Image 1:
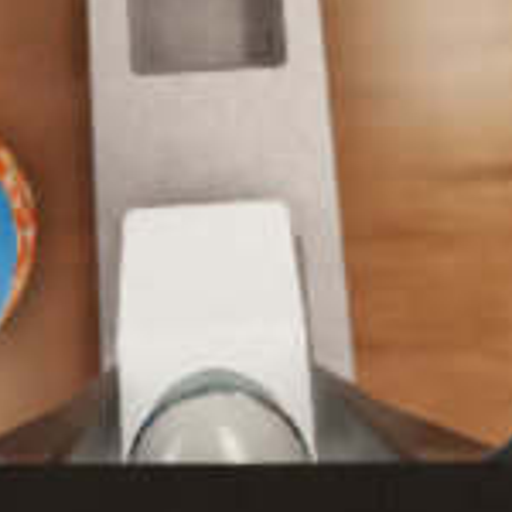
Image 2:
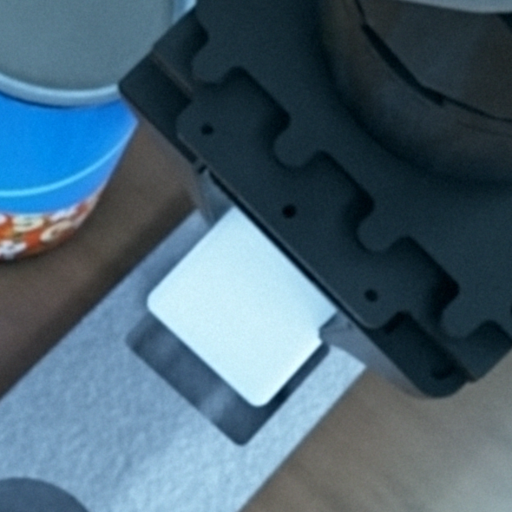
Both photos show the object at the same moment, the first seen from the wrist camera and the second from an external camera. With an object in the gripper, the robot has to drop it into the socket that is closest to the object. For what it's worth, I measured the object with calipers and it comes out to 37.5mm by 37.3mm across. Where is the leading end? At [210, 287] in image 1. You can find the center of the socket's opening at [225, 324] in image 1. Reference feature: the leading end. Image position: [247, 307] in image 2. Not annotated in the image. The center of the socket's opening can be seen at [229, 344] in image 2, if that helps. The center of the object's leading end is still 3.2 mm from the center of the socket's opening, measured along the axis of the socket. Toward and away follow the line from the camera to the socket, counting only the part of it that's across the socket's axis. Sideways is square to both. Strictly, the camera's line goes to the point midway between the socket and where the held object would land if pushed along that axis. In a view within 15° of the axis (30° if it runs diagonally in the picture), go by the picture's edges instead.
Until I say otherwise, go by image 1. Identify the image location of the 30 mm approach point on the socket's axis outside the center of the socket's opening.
[226, 387]
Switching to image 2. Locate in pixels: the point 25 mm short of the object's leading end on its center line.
[279, 269]
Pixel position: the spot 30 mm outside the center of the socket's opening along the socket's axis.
[270, 291]
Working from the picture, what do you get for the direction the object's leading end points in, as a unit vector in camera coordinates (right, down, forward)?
[-0.23, 0.34, 0.91]
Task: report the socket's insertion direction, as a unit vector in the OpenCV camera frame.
[-0.26, 0.41, 0.87]
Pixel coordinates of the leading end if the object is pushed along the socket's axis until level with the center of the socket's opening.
[242, 313]
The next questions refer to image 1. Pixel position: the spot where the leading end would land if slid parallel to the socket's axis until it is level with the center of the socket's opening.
[210, 282]
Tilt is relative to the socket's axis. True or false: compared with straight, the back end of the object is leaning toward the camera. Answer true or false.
false
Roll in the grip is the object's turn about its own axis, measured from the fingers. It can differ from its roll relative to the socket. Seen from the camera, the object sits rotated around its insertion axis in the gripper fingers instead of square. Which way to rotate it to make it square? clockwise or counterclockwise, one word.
clockwise
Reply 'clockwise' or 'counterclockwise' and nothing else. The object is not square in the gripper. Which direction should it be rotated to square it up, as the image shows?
clockwise
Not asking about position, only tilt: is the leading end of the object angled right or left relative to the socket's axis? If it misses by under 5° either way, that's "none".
none
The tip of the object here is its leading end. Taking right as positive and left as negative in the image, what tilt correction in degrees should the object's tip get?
2.0°
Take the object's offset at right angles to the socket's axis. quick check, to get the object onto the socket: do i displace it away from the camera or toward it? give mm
away from the camera, 8.9 mm
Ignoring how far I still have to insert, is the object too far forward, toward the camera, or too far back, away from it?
It's too far forward.
